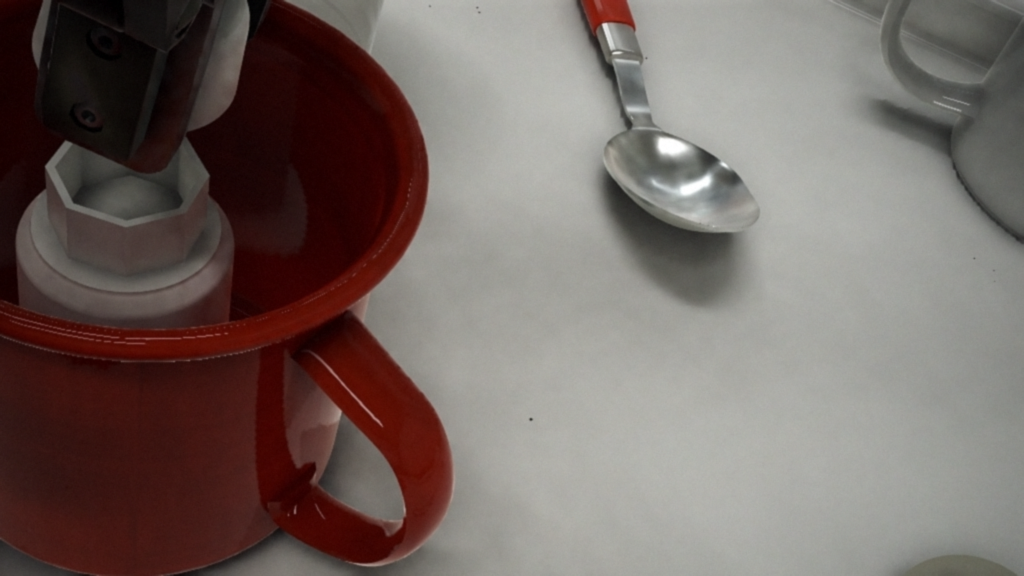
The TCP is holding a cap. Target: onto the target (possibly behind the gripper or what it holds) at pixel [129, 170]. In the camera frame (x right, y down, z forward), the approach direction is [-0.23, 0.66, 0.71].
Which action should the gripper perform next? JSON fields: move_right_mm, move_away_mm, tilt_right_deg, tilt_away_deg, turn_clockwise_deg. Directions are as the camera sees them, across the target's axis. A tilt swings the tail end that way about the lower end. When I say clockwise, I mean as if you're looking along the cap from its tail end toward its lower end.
{"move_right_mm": -1.1, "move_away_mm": -5.7, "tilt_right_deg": -9, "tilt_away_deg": 6, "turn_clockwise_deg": 0}
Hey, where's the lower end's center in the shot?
(138, 59)
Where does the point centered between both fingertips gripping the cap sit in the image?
(156, 74)
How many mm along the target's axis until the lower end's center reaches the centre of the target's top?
19 mm
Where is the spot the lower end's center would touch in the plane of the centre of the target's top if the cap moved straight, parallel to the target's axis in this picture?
(137, 147)
